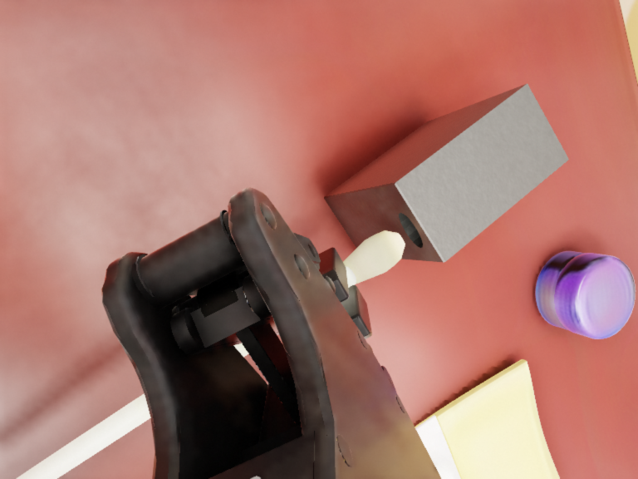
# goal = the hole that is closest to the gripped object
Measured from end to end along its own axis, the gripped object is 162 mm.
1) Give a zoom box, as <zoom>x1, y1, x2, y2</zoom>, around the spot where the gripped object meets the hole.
<zoom>330, 170, 440, 280</zoom>
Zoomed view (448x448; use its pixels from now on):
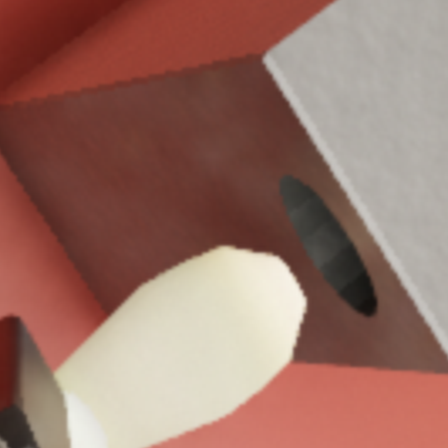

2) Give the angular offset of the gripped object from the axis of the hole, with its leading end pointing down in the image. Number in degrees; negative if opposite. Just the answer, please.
5

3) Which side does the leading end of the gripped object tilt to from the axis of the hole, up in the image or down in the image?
down

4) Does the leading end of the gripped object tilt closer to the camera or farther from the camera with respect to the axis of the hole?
closer

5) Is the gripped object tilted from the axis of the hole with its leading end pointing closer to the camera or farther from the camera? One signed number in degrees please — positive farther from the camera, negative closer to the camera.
-9

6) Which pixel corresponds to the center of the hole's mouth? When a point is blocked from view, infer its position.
(328, 246)

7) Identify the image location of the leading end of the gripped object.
(290, 280)

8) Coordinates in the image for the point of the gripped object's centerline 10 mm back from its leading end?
(172, 358)

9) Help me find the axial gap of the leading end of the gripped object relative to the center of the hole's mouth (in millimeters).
3.8 mm

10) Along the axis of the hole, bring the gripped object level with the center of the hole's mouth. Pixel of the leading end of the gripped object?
(330, 249)

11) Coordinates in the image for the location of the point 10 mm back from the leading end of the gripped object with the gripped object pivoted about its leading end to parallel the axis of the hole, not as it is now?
(183, 365)
